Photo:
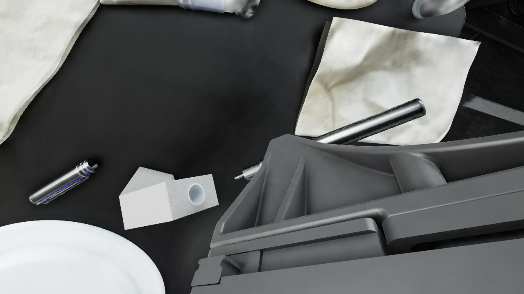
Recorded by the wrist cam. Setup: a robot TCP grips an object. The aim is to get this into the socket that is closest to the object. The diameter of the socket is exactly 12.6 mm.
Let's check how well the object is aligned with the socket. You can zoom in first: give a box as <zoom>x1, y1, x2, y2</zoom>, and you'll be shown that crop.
<zoom>150, 130, 270, 250</zoom>
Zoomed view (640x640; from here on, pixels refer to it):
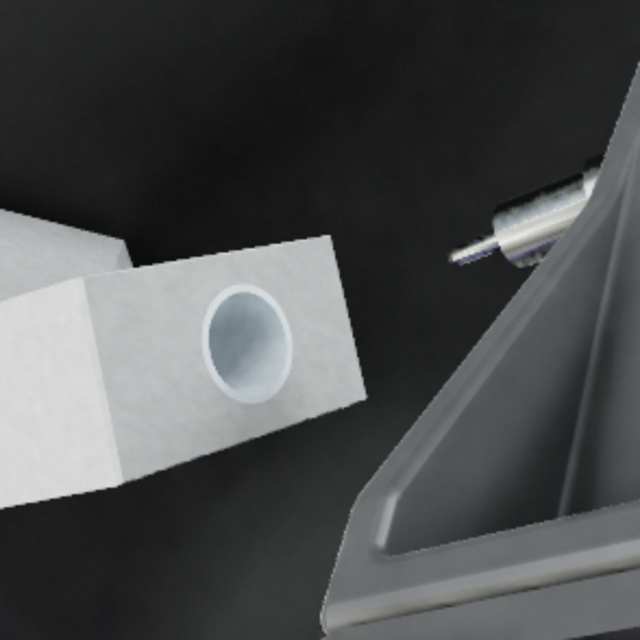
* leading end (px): (449, 258)
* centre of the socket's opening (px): (248, 343)
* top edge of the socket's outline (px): (237, 292)
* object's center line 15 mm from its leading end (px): (554, 218)
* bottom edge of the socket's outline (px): (260, 394)
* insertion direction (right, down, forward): [-0.83, 0.27, 0.48]
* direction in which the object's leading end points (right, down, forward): [-0.84, 0.36, 0.41]
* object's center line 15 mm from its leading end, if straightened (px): (553, 230)
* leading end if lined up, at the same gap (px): (415, 301)
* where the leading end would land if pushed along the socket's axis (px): (288, 302)

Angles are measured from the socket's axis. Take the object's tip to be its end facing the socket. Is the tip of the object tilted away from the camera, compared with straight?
No

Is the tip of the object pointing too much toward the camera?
Yes

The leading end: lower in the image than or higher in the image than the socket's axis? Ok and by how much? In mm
higher, 3.7 mm

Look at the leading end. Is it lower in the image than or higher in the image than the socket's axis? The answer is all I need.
higher

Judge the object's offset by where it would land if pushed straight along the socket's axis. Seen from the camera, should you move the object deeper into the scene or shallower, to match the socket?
Shallower

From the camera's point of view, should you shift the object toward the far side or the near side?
The near side

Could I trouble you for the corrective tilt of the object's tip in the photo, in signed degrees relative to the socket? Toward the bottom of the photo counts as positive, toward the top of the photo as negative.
-5.2°

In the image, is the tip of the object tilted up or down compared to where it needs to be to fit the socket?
down
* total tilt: 6.5 deg
